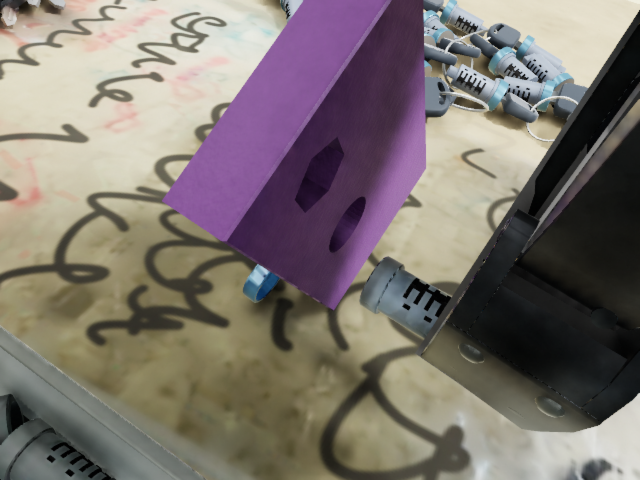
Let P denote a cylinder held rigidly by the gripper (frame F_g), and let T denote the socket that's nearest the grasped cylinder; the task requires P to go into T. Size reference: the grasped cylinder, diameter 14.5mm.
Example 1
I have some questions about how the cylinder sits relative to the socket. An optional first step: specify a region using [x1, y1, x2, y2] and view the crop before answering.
[210, 150, 470, 410]
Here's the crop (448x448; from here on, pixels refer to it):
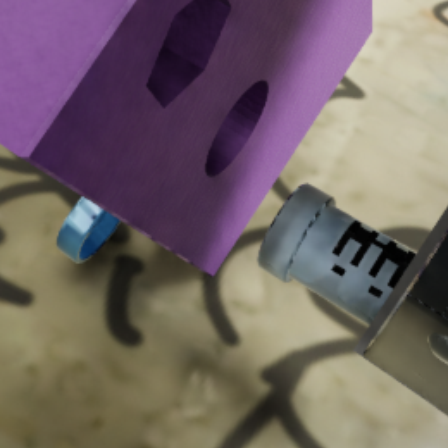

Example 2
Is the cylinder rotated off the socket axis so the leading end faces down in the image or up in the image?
Down

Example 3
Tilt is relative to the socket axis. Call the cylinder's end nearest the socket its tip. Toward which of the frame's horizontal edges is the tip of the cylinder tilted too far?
Toward the bottom edge

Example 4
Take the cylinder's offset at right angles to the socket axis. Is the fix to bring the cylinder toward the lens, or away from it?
Away from the lens, 2 mm.

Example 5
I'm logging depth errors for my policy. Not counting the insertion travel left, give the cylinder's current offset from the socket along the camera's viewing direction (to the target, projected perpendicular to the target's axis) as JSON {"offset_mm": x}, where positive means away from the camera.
{"offset_mm": -2}

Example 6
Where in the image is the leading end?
x=282, y=224

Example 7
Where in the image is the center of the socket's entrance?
x=237, y=129

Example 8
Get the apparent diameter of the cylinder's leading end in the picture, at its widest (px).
97 px

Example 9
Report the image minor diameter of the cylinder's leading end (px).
20 px

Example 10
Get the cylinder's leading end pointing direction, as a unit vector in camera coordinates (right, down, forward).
[-0.82, -0.47, 0.33]

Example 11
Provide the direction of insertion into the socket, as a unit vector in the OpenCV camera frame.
[-0.81, -0.50, 0.31]

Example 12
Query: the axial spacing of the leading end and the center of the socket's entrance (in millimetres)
14 mm

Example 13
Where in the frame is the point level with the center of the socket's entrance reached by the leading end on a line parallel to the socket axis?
x=204, y=175

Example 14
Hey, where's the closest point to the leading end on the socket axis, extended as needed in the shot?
x=315, y=175

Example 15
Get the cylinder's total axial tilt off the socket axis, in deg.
2°
